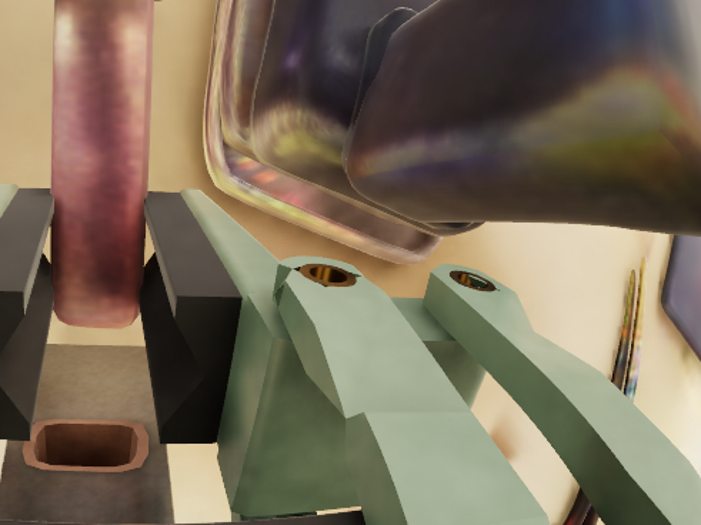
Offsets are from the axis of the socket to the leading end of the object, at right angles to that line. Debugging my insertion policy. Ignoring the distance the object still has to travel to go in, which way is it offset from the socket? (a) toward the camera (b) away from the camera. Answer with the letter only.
b
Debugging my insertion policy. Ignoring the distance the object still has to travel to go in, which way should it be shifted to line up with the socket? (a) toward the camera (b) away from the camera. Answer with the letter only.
a
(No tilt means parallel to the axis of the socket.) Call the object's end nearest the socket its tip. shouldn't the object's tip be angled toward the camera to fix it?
no
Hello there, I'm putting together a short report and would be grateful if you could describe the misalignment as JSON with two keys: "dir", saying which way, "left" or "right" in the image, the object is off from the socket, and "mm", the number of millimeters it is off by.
{"dir": "right", "mm": 1.8}
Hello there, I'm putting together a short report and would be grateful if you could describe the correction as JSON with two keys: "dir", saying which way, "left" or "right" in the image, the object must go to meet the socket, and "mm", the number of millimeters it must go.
{"dir": "left", "mm": 1.8}
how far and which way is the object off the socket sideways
1.8 mm right
